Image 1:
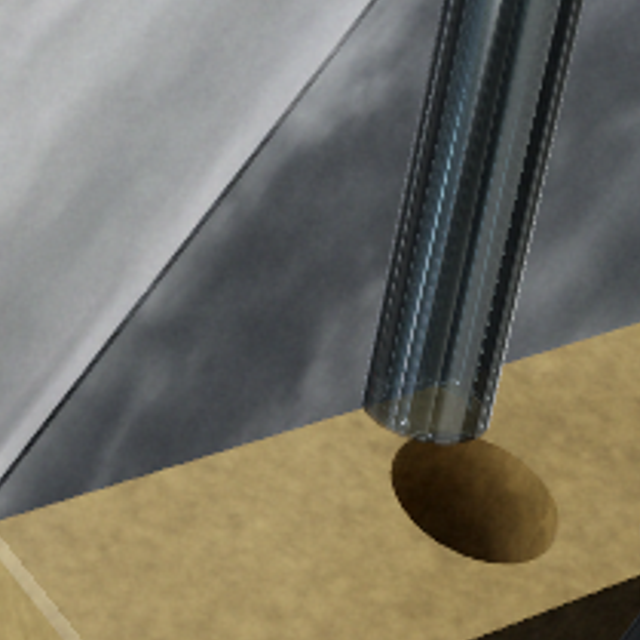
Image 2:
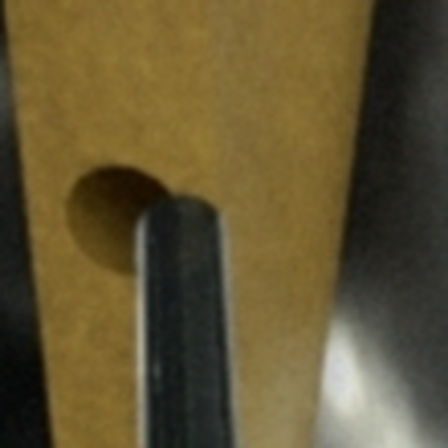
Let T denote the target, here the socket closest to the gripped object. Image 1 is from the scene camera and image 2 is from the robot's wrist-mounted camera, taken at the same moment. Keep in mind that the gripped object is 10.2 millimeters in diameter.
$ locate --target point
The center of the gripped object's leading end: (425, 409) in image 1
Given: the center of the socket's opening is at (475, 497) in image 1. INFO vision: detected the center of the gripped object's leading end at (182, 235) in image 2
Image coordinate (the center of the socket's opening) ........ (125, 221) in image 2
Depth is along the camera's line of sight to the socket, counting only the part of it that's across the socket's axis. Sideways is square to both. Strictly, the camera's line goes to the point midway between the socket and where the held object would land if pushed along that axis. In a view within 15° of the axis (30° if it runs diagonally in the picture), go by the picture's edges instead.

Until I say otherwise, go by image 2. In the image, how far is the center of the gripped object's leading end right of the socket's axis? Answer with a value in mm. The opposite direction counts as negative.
6.5

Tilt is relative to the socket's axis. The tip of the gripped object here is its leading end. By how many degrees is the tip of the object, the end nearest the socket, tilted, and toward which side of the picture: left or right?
13° to the left

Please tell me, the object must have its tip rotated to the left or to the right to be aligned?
To the right.

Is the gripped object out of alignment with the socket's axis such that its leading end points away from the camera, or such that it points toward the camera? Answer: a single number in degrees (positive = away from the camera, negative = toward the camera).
7

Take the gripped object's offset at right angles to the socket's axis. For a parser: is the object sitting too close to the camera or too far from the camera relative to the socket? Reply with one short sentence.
It is too close to the camera.
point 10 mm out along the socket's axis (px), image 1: (523, 404)
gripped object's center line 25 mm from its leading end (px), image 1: (486, 121)
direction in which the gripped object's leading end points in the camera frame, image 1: [-0.18, 0.88, 0.45]
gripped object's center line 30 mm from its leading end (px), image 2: (188, 382)
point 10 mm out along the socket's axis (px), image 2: (103, 268)
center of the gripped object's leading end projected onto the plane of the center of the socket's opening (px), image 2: (187, 222)
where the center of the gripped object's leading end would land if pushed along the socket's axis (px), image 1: (413, 433)

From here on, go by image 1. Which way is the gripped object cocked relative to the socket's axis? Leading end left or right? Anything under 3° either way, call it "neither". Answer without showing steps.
right

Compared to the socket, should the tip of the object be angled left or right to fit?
Left.

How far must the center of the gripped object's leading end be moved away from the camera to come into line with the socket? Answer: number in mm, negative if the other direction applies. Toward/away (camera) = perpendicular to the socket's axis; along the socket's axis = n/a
-3.4
